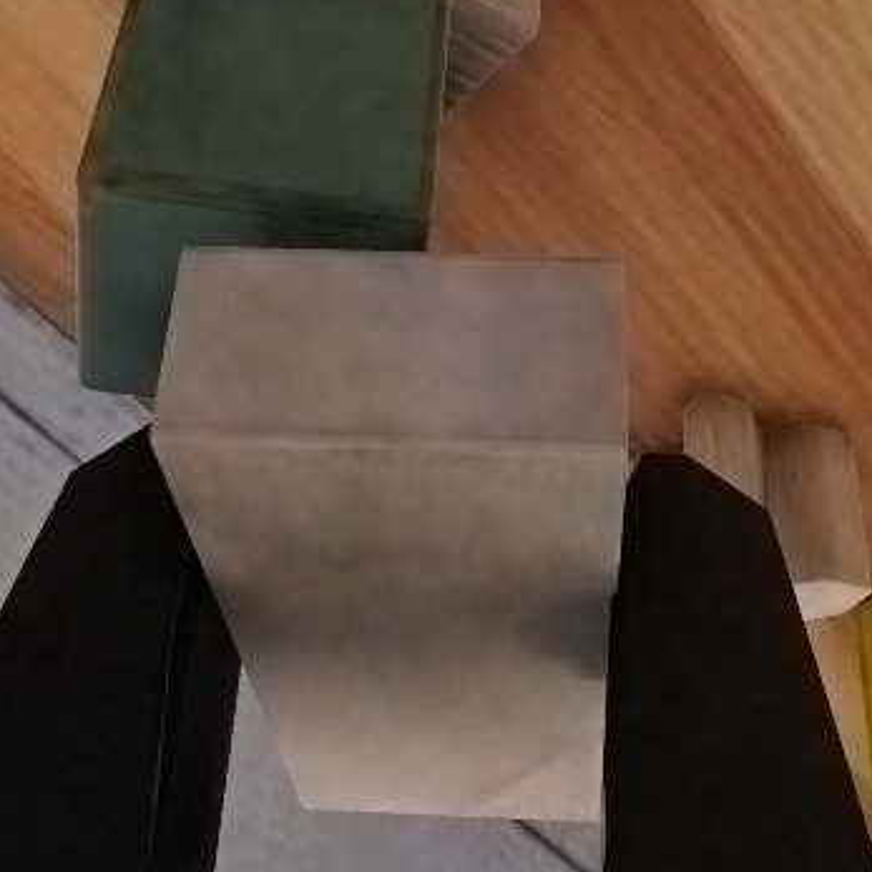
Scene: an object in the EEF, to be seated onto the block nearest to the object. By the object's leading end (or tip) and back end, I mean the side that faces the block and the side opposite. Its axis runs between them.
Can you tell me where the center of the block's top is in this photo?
(243, 315)
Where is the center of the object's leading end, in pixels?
(435, 505)
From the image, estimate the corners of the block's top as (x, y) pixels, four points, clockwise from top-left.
(67, 176), (435, 223), (396, 436), (71, 397)
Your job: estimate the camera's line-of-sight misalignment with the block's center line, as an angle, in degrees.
54°
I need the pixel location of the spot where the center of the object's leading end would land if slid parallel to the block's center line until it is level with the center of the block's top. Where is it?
(442, 418)
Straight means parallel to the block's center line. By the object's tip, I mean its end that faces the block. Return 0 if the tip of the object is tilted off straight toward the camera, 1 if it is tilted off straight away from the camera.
0
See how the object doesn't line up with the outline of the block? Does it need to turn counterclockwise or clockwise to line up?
clockwise
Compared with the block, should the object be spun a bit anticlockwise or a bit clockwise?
clockwise
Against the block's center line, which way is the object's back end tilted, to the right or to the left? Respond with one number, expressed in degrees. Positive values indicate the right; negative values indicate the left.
1
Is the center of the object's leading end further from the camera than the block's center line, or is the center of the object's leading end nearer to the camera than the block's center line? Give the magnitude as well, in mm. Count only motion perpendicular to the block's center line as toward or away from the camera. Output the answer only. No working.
Further, 12 mm
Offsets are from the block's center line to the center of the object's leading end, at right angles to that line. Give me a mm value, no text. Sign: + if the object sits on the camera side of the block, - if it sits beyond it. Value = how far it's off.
-12
